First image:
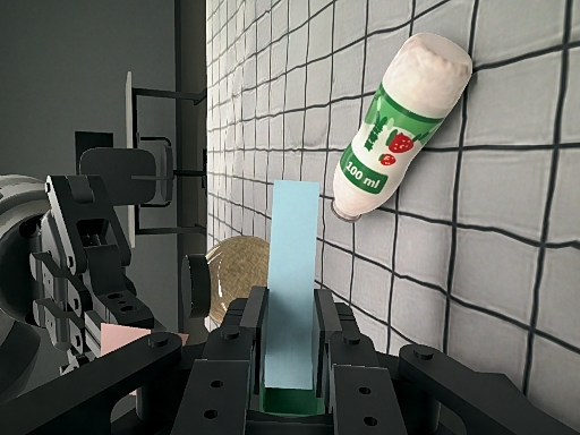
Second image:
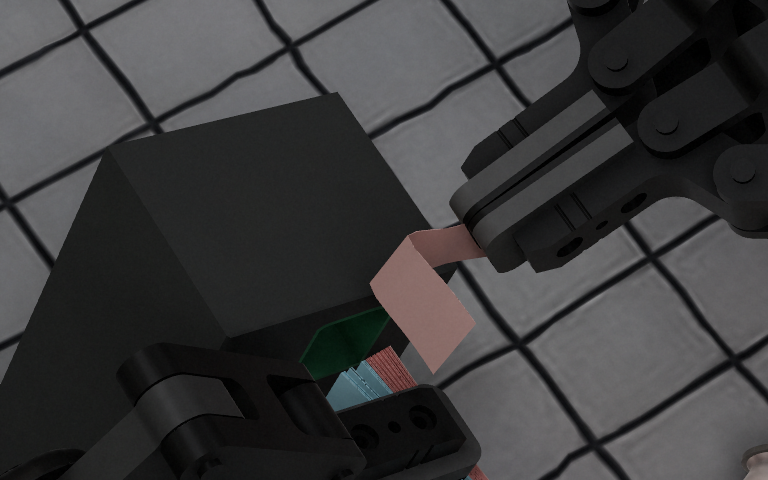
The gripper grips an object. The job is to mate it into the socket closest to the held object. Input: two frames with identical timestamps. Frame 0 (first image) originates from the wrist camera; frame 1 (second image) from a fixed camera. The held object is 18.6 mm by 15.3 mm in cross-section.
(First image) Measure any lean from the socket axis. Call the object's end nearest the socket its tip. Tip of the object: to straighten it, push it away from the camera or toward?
Away

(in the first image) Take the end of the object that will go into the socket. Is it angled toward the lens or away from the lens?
Toward the lens

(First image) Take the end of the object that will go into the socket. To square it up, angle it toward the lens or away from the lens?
Away from the lens

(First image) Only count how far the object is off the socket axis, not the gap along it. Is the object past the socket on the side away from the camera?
No

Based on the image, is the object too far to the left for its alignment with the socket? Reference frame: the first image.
Yes
